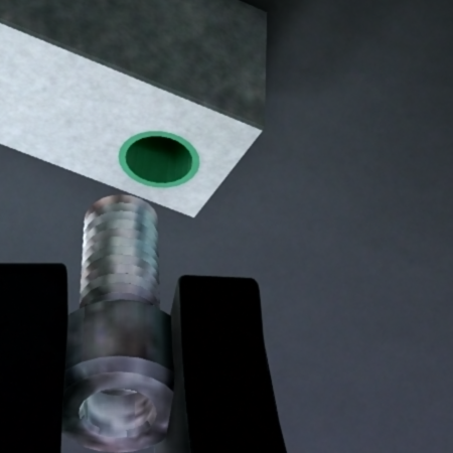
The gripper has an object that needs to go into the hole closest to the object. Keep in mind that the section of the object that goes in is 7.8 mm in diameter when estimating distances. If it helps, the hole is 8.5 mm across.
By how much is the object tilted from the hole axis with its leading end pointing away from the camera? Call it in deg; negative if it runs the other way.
7
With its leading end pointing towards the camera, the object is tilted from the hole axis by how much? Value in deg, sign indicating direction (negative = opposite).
-7
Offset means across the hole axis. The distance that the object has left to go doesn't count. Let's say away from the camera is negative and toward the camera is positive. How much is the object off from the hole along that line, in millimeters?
+8.7 mm
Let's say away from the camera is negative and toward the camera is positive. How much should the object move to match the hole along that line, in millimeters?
-8.7 mm
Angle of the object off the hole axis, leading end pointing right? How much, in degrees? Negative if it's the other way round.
-6
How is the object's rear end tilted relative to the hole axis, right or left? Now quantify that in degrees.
Right, 6°
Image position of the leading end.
(121, 222)
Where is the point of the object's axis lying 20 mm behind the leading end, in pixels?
(118, 374)
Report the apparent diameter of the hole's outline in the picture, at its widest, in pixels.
68 px
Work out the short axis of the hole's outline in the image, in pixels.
47 px
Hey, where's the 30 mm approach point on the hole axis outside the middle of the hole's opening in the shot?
(132, 368)
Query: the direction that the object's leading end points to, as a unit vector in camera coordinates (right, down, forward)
[-0.03, -0.57, 0.82]
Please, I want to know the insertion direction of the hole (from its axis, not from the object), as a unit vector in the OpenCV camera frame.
[0.09, -0.66, 0.75]
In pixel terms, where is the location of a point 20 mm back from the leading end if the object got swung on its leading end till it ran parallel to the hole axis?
(95, 389)
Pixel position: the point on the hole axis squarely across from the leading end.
(144, 276)
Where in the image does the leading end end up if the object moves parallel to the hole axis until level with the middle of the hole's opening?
(139, 106)
